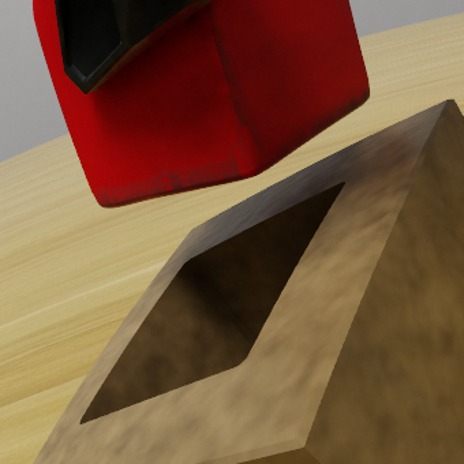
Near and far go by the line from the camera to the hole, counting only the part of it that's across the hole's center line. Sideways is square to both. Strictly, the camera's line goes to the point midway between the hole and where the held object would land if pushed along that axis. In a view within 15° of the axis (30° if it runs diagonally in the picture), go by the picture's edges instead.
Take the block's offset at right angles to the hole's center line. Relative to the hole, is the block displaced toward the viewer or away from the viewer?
Away from the viewer
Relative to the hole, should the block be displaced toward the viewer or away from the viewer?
Toward the viewer
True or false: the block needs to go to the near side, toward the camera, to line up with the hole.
True
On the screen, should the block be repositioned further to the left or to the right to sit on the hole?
It should be repositioned further to the left.
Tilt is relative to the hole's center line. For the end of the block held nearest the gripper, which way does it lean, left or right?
right
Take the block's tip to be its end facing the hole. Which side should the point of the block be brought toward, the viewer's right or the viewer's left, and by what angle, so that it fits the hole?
The viewer's right, 15°
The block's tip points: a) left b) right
a
